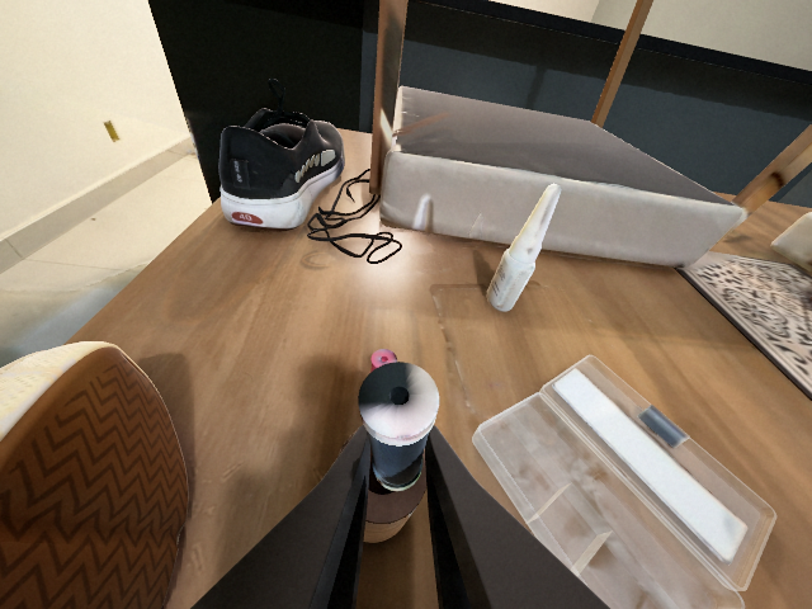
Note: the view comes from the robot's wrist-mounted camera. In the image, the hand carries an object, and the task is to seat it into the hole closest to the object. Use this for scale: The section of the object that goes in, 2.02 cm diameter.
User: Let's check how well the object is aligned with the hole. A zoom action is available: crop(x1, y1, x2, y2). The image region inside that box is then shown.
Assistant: crop(290, 350, 540, 600)
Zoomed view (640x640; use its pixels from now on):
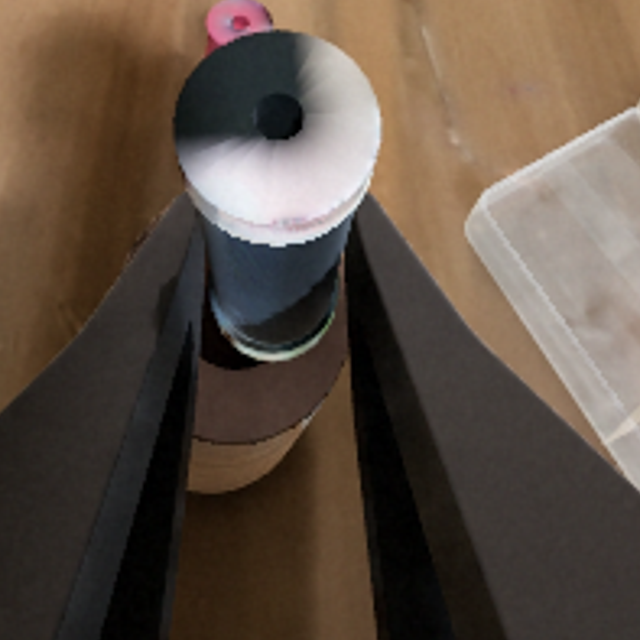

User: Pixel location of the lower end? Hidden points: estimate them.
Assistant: (274, 288)

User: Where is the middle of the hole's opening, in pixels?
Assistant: (237, 298)

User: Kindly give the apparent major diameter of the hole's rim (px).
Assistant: 135 px

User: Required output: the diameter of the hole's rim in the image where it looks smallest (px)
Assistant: 122 px

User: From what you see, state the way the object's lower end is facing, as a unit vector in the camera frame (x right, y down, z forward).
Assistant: [-0.03, 0.67, 0.74]

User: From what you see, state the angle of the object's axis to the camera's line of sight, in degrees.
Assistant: 14.0 degrees

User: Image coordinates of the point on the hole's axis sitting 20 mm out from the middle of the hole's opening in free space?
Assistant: (249, 256)

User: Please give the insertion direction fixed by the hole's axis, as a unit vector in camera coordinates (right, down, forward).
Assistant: [-0.15, 0.71, 0.69]

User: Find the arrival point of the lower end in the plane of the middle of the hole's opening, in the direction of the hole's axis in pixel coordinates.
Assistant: (262, 319)

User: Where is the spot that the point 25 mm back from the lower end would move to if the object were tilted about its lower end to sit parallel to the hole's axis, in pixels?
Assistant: (297, 225)

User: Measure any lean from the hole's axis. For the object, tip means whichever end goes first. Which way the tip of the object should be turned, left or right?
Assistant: It should be turned to the left.

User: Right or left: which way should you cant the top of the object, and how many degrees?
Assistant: Right, 5.5 degrees

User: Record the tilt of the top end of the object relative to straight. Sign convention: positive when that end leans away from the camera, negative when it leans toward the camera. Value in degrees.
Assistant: -5.8°

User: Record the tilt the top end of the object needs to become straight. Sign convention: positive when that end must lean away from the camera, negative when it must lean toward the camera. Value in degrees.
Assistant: 5.8°

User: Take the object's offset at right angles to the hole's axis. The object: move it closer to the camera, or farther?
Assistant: Farther

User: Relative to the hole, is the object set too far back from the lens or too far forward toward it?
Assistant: Too far forward toward the lens, 2 mm.
